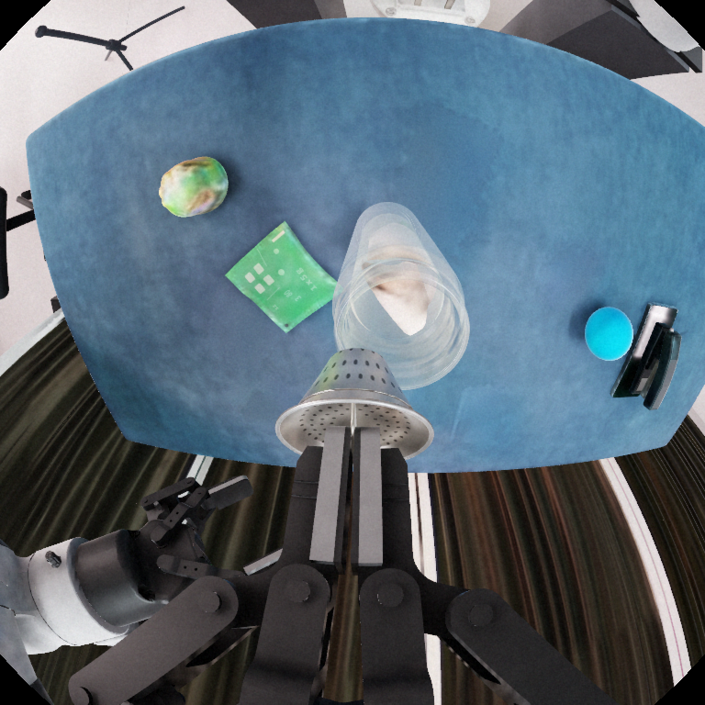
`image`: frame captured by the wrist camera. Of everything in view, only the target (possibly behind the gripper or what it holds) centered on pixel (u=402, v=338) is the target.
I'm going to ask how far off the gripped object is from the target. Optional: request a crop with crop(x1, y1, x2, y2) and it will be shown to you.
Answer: crop(150, 180, 470, 500)
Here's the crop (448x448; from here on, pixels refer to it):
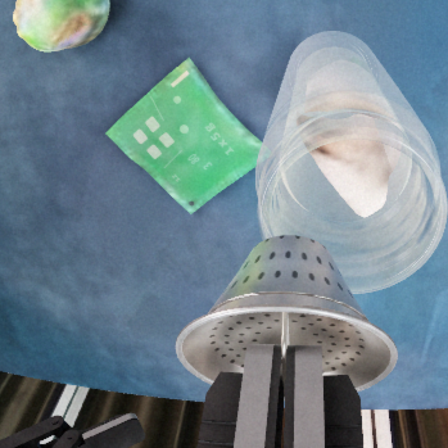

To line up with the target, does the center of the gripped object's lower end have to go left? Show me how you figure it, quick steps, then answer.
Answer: Leading end at (290, 261), target at (353, 221)
Gap along the axis ≈ 22.3 mm
Pushed straight in, it lands at (295, 215)
Its miss has a component of 58.5 px left
Scale that way ≈ 3.52 px/mm
Offset = 58.5 / 3.52 = 16.6 mm
So: No

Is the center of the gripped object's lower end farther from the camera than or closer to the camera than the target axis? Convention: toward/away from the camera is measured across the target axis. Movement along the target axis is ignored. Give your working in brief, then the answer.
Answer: Leading end at (290, 261), target at (353, 221)
Gap along the axis ≈ 22.3 mm
Pushed straight in, it lands at (295, 215)
Its miss has a component of 6.1 px closer to the camera
Scale that way ≈ 3.05 px/mm
Offset = 6.1 / 3.05 = 2.0 mm
So: Closer

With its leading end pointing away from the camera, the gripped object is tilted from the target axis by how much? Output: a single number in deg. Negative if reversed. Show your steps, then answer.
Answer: If it were straight, the gripped object would be seen about 36° from end-on
It's seen about 53° from end-on
Its tail end leans 53 - 36 = 17° farther from the camera, so its leading end points closer to the camera
So: -17
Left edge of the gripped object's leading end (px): (247, 261)
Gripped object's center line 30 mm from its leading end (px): (285, 377)
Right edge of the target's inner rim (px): (437, 220)
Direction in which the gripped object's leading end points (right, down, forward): [0.05, -0.77, 0.64]
